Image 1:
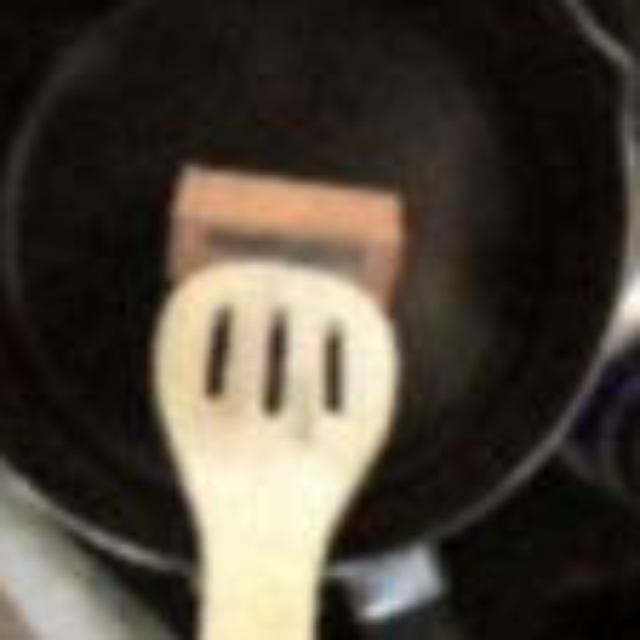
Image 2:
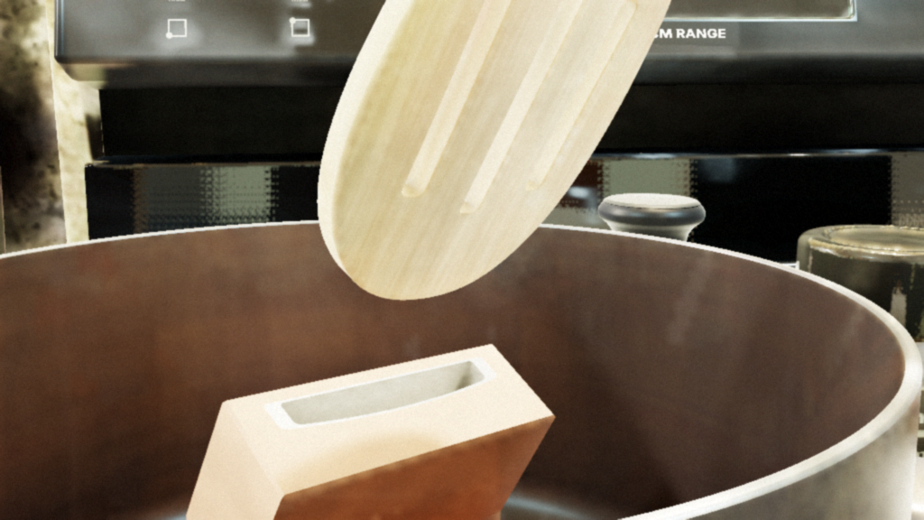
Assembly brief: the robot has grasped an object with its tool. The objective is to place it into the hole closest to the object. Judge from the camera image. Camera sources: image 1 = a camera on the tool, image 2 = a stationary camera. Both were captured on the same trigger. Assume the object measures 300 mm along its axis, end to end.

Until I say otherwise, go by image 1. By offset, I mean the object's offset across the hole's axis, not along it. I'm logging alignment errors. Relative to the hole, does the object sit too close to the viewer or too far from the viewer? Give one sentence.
It sits too close to the viewer.

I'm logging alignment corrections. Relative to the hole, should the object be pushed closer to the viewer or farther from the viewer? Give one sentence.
It should be pushed farther from the viewer.

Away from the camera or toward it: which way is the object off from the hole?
toward
